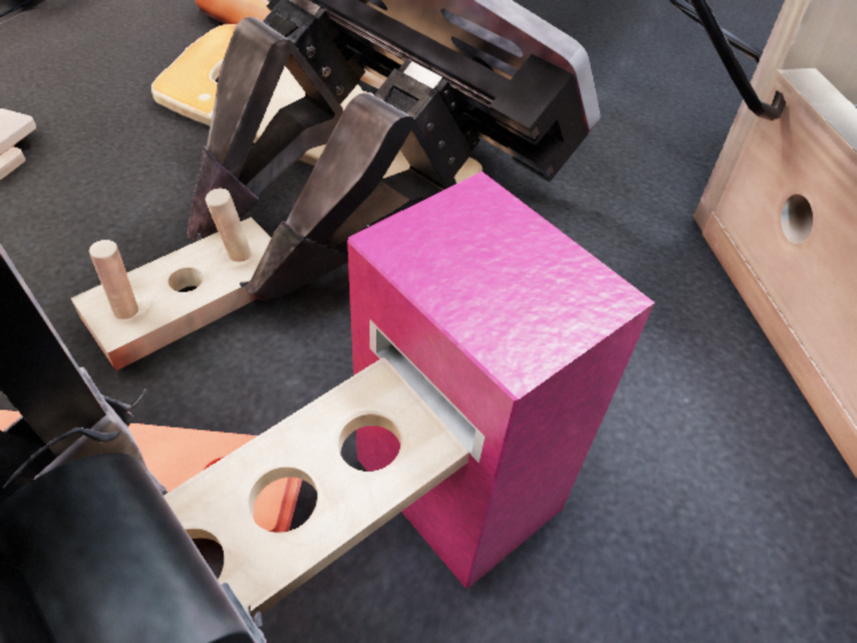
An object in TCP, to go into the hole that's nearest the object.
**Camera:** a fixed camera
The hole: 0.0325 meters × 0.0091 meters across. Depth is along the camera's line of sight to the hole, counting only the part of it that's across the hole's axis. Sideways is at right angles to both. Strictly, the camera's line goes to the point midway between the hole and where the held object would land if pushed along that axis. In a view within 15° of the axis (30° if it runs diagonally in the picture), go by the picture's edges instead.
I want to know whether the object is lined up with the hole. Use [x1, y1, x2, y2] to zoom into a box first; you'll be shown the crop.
[150, 190, 580, 620]
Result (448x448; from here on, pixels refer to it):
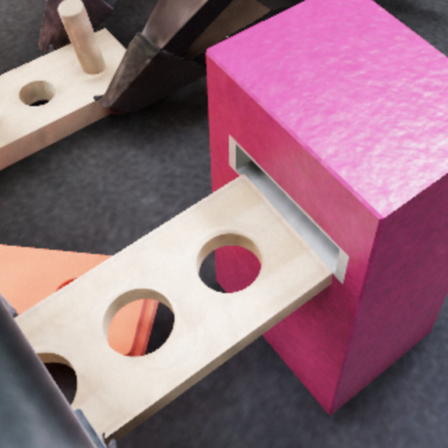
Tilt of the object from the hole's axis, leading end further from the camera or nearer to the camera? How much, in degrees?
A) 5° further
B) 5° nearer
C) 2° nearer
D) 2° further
B
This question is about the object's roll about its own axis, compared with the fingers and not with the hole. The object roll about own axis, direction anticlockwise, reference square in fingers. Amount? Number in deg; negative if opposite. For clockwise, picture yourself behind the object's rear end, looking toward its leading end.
-2
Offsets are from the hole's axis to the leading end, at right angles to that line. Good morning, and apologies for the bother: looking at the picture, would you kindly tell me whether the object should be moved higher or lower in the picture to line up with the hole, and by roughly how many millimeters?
Higher, by 3.7 mm
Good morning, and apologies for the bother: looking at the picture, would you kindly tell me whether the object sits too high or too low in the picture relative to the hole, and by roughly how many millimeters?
Too low, by 3.7 mm
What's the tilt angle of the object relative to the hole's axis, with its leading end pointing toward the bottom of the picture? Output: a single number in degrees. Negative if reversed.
-1
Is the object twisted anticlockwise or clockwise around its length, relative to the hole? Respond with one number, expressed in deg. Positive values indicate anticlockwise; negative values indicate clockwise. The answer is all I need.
-2
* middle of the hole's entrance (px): [284, 206]
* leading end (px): [287, 226]
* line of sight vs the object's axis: 73°
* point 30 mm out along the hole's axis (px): [158, 287]
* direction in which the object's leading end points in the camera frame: [0.79, -0.49, 0.36]
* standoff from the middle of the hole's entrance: 1.9 mm
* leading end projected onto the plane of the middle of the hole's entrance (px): [294, 221]
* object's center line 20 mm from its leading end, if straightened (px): [205, 280]
